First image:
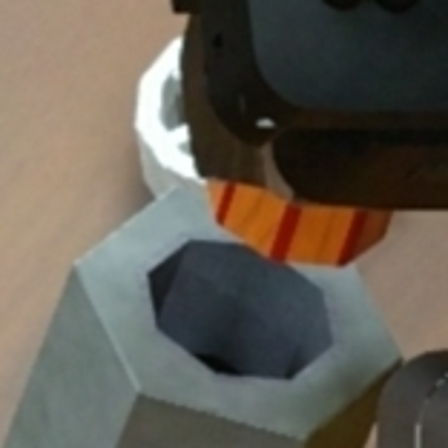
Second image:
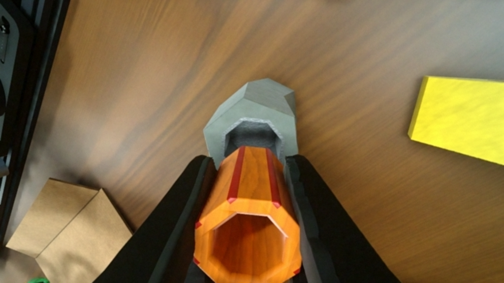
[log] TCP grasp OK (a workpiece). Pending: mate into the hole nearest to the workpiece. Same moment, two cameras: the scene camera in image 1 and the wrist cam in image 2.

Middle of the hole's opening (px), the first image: [239, 309]
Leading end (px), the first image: [293, 209]
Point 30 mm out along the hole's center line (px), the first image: [310, 139]
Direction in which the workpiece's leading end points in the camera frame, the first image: [-0.22, 0.75, 0.63]
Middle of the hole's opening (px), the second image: [252, 148]
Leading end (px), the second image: [252, 177]
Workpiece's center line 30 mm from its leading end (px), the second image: [249, 235]
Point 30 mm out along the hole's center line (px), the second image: [250, 189]
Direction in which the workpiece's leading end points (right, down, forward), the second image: [0.02, -0.26, 0.97]
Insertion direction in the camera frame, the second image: [0.02, -0.36, 0.93]
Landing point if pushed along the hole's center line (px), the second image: [253, 152]
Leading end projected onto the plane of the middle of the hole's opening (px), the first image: [246, 320]
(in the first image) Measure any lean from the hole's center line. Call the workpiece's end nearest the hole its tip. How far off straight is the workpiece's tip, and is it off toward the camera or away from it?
5.7°, toward the camera
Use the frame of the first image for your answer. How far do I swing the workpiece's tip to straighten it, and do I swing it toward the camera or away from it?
5.7°, away from the camera
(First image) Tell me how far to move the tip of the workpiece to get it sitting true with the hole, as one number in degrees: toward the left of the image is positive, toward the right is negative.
3.0°
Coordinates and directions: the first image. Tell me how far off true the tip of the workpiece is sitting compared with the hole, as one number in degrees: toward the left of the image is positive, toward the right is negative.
-3.0°
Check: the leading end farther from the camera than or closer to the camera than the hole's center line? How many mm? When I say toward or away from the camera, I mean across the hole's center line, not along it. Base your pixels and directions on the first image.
Closer, 1.5 mm
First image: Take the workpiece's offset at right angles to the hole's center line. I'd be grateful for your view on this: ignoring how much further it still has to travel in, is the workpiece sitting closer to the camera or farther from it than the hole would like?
closer
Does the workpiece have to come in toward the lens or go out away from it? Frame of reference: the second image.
in
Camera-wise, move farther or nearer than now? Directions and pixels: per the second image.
Nearer
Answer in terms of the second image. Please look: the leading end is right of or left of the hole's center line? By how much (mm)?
Right, 0.5 mm
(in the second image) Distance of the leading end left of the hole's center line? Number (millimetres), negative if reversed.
-0.5
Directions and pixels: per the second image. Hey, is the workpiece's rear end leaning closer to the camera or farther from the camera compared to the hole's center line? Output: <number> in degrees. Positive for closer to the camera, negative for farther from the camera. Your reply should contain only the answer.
6.5
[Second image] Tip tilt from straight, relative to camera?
6.5° away from the camera.
